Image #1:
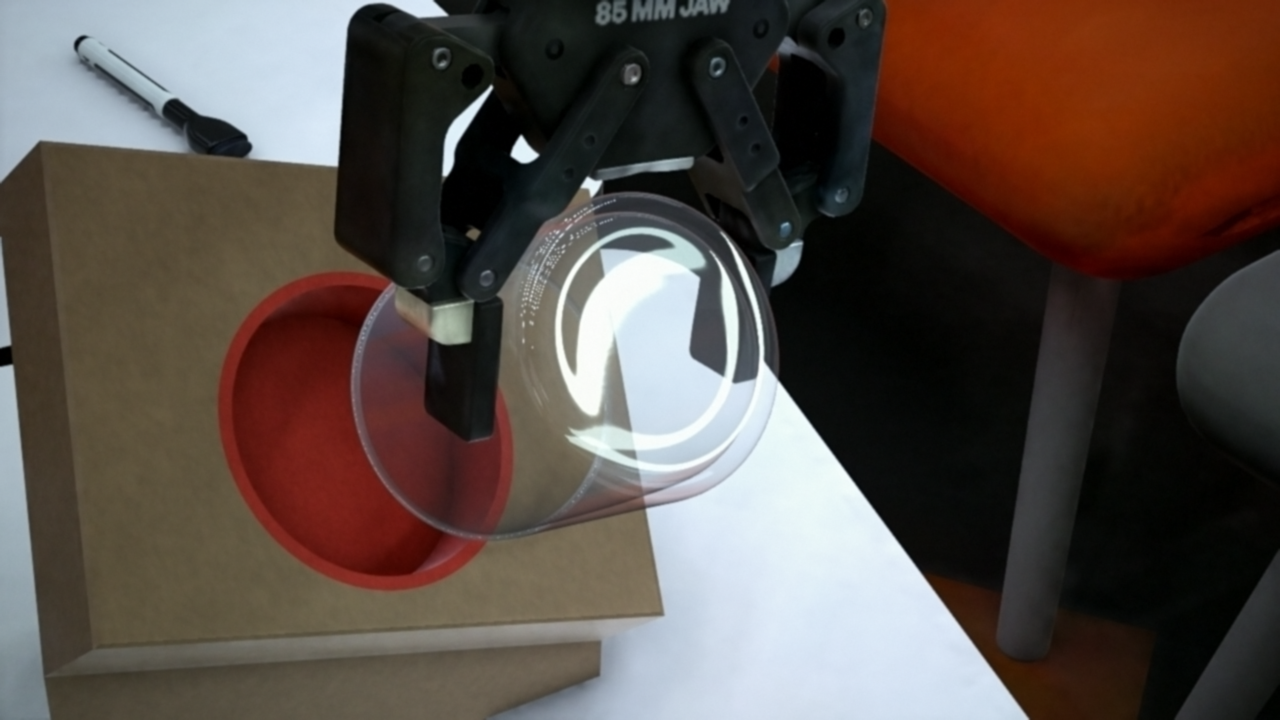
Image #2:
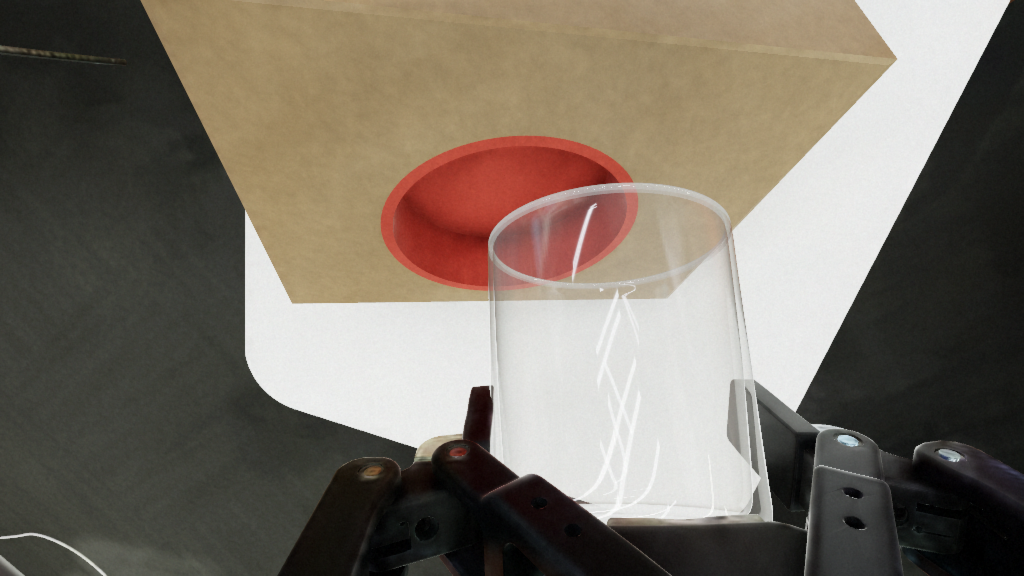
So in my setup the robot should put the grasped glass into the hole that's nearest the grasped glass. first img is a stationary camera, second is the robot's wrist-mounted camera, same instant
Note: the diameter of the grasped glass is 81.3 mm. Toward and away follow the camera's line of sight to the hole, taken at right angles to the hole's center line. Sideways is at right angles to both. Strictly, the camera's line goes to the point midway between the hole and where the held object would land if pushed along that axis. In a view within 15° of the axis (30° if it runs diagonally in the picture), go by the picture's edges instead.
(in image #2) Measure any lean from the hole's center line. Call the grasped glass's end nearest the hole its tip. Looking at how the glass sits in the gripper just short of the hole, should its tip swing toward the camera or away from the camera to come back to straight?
Its tip should swing 8° away from the camera.
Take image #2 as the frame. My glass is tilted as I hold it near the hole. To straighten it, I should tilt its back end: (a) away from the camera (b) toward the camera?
b
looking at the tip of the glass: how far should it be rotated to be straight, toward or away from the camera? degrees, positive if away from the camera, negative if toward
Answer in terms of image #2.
+8°
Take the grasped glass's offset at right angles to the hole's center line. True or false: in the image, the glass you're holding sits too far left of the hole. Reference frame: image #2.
False
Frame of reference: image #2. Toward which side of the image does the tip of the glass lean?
Right
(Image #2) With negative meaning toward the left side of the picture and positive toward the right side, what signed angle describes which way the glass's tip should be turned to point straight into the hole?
-7°
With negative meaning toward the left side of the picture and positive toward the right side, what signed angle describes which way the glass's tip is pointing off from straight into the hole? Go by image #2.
+7°
